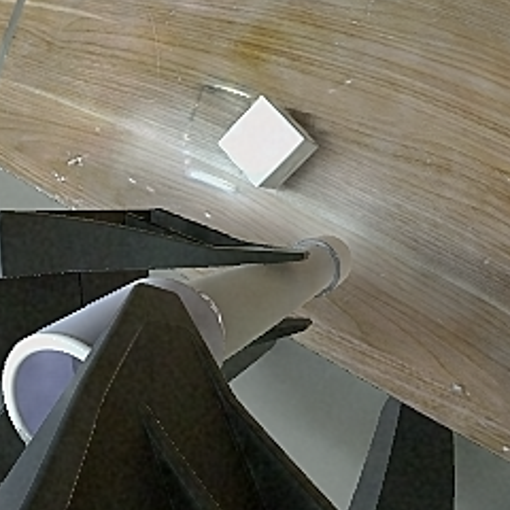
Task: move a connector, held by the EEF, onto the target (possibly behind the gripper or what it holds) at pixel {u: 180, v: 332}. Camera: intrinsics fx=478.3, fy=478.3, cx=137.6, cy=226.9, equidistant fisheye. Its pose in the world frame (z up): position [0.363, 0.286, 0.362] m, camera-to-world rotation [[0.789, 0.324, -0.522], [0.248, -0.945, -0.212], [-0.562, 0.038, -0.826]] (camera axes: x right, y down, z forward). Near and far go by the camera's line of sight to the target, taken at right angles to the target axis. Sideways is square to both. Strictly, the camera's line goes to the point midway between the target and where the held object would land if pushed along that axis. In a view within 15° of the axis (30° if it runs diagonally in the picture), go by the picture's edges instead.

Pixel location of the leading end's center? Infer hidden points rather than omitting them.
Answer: [165, 337]

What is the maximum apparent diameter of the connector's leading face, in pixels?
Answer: 126

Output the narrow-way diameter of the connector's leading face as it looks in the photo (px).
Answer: 106

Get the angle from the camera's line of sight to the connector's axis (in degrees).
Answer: 34

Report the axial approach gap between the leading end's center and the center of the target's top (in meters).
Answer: 0.0083

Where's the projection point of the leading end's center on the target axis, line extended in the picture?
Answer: [165, 339]

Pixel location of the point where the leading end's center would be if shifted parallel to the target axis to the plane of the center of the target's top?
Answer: [180, 330]

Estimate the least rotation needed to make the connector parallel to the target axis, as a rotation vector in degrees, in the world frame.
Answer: [-5, -7, 0]

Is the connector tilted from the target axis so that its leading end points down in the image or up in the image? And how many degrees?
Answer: 9° up

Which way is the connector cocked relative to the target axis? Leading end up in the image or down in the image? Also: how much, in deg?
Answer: 9° up

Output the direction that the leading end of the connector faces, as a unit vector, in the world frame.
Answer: [-0.13, 0.08, -0.99]

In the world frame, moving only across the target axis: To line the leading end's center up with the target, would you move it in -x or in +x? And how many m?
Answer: 0.0000 m
